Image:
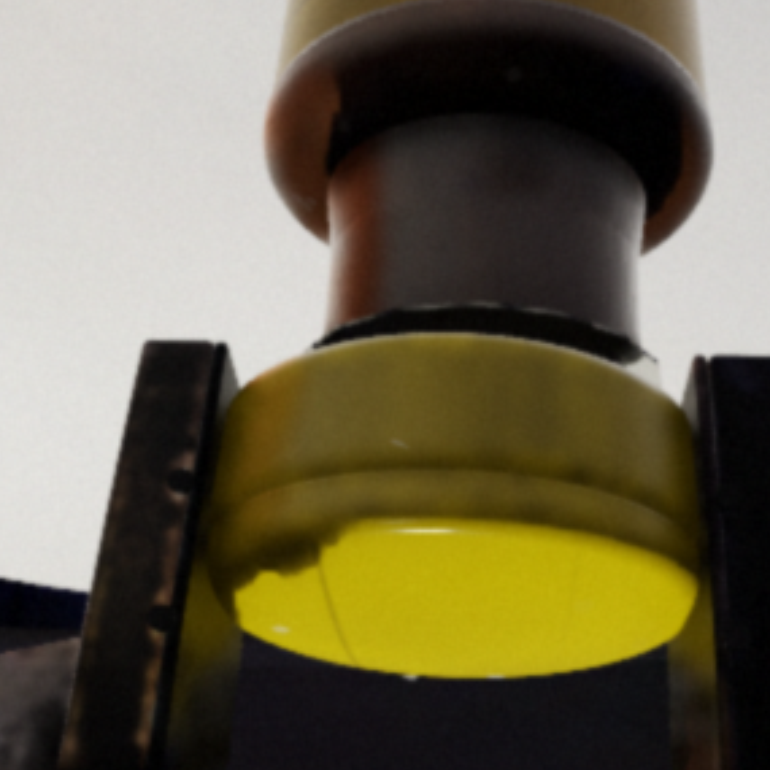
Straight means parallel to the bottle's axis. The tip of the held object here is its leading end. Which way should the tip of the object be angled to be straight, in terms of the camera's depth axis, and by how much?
Toward the camera, 5°
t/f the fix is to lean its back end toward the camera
false
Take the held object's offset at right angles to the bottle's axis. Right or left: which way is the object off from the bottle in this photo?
It's off to the left.
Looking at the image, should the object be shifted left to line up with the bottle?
No
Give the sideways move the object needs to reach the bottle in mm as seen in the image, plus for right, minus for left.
+1.8 mm
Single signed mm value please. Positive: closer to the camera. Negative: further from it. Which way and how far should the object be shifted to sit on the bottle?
-16.1
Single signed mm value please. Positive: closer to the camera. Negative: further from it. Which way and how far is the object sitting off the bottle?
16.1
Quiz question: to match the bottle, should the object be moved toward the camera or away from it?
Away from it
